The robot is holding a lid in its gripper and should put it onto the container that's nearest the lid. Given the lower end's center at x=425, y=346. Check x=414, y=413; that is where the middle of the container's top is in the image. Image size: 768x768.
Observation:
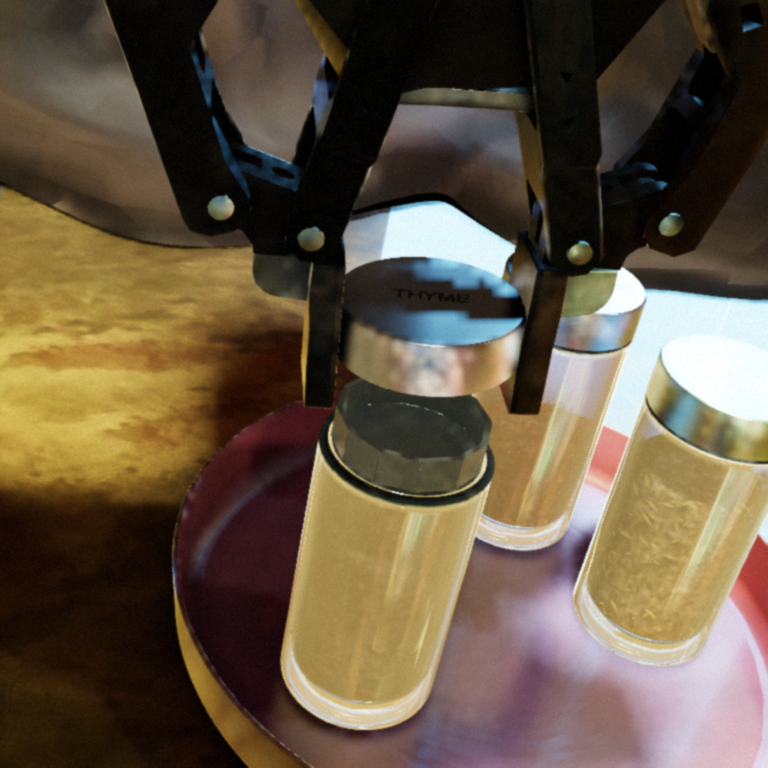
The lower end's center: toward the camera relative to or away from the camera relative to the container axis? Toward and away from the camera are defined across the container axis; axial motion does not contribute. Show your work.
Lower end at x=425, y=346, container at x=414, y=413
Gap along the axis ≈ 17.8 mm
Pushed straight on, it lands at x=411, y=409
Its miss has a component of 3.1 px away from the camera
Scale that way ≈ 2.32 px/mm
Offset = 3.1 / 2.32 = 1.3 mm
Answer: Away

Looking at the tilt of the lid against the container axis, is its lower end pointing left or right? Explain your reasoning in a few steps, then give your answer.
Lower end at x=425, y=346
10 mm back along its center line: x=430, y=307
If it were straight, that would be at x=434, y=308
The difference has a component of 4.2 px left
At about 4.46 px/mm, that's 4.2 / 4.46 = 0.9 mm
Its back end leans asin(0.9 / 10) = 5° that way, so its lower end points right
Answer: Right
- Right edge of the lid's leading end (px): x=519, y=359
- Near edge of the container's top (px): x=404, y=459
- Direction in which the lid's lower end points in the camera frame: [-0.08, 0.85, 0.53]
